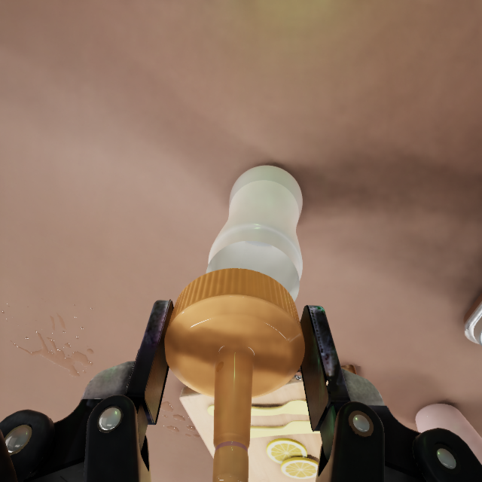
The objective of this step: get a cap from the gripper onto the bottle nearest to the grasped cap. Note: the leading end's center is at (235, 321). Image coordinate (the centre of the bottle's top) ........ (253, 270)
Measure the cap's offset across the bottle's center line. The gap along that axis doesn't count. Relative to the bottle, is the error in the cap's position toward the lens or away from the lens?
Away from the lens

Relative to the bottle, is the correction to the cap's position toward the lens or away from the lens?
Toward the lens

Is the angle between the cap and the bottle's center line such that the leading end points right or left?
Left
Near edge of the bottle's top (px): (262, 228)
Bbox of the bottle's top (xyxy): [208, 227, 300, 307]
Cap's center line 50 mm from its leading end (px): (231, 447)
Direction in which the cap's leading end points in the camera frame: [0.00, -0.42, 0.91]
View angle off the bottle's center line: 30 deg
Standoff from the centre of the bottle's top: 37.7 mm
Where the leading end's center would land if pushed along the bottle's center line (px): (245, 276)
